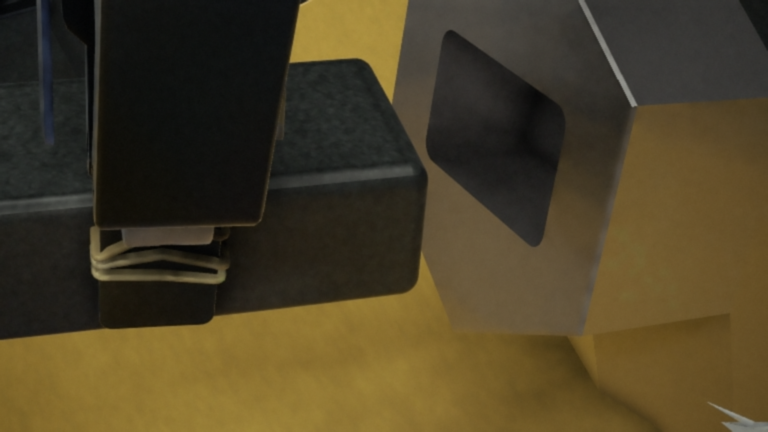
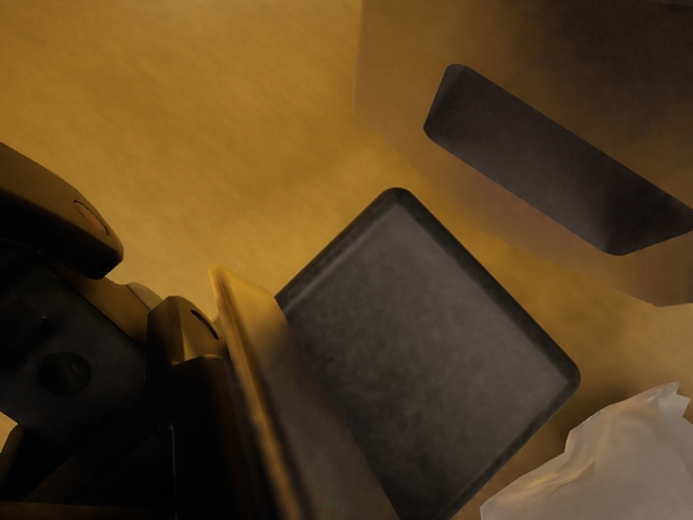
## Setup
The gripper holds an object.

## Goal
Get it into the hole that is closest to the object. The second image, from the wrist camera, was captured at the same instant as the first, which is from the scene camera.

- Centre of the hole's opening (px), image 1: [490, 134]
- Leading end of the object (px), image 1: [395, 170]
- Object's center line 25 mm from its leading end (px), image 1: [281, 180]
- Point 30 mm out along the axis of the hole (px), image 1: [371, 143]
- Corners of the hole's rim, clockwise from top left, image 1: [445, 24], [570, 112], [539, 253], [422, 153]
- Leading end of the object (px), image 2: [476, 276]
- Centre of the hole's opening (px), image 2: [543, 171]
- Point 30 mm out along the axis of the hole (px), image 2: [462, 297]
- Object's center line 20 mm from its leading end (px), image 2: [405, 346]
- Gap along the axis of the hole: 23.5 mm
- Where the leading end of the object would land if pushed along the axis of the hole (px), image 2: [535, 184]
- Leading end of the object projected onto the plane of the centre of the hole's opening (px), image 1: [487, 162]

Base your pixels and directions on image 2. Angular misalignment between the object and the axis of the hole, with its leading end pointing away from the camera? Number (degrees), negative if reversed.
-5

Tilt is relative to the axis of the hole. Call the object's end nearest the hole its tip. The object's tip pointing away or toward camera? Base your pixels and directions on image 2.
toward

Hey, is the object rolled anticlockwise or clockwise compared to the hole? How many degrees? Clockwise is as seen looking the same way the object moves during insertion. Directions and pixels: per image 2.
7° clockwise

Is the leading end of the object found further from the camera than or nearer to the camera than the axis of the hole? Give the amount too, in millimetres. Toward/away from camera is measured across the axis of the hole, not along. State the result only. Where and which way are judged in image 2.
6.5 mm further

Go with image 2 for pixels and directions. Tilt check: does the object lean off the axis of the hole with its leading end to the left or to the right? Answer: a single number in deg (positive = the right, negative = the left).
13

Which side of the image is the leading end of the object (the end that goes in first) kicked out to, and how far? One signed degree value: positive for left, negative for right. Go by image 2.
-13°

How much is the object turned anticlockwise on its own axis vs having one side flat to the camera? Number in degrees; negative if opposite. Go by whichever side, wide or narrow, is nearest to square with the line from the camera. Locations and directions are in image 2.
-13
